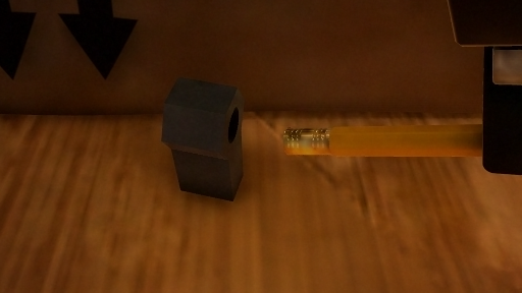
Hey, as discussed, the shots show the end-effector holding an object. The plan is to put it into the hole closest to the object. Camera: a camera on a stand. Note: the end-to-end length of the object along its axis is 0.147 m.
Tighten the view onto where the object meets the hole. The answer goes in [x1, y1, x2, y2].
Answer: [190, 20, 410, 240]
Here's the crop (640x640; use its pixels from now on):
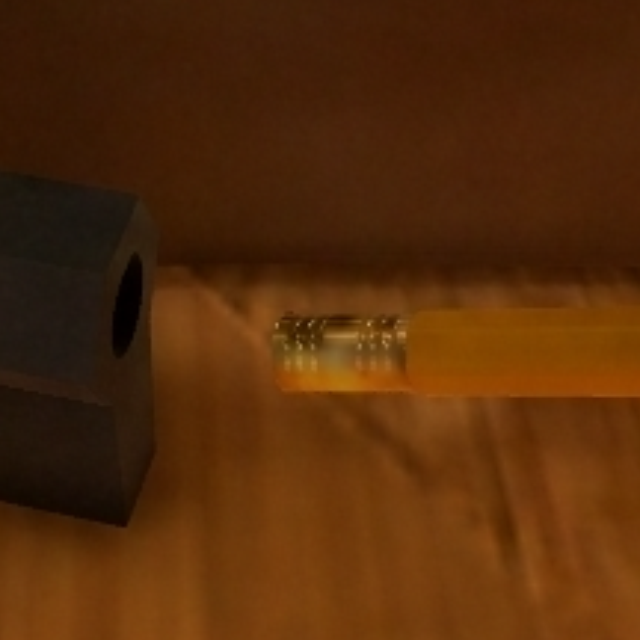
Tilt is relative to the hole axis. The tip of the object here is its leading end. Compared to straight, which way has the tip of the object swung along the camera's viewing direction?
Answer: Away from the camera
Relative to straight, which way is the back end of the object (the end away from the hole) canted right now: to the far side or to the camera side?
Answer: Camera side
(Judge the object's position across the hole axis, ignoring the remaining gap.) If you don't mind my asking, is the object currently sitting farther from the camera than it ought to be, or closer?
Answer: closer
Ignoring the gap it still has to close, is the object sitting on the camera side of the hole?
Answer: Yes
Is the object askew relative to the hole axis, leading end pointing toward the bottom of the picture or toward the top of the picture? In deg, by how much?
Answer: 10° down
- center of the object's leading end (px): (286, 351)
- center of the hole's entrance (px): (128, 305)
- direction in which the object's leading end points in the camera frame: [-0.89, 0.00, 0.45]
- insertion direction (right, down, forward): [-0.96, -0.19, 0.19]
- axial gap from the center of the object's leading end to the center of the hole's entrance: 17.0 mm
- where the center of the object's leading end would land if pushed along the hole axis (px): (116, 319)
